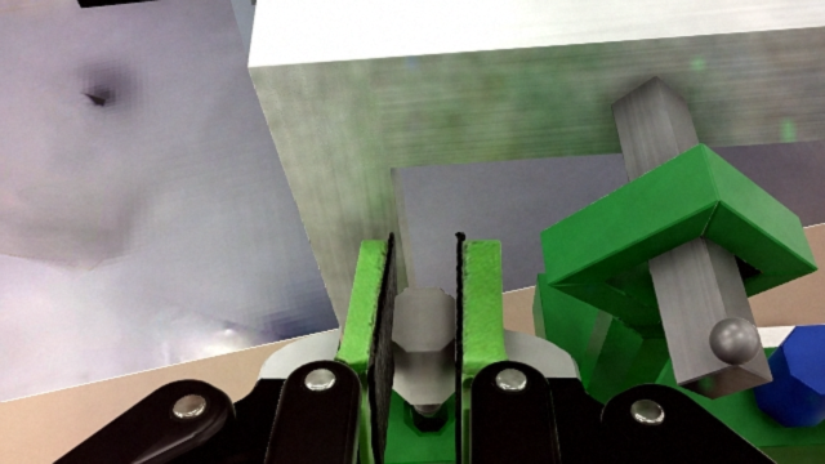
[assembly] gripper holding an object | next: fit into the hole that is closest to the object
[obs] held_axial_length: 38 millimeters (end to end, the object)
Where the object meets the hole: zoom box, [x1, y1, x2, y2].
[350, 300, 500, 450]
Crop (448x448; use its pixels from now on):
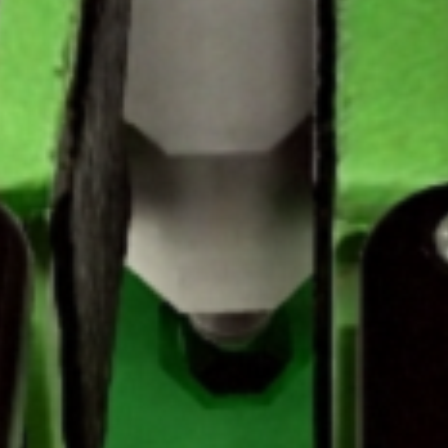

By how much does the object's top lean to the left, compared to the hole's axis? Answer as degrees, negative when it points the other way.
-3

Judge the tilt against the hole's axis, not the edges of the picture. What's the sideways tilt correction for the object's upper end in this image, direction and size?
Left, 3°

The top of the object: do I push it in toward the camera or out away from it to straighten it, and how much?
In toward the camera, 9 degrees

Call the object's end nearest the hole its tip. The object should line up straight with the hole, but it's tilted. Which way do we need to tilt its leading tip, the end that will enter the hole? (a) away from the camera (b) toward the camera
a

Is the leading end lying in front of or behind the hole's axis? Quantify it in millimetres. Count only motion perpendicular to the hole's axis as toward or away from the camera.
0.1 mm behind
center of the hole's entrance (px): (234, 333)
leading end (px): (232, 329)
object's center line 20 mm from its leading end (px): (224, 195)
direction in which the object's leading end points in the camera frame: [0.04, 0.67, 0.74]
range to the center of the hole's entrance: 17.8 cm

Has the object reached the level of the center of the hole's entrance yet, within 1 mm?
yes
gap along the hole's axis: 0.8 mm
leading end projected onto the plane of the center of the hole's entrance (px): (232, 332)
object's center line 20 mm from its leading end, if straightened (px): (217, 235)
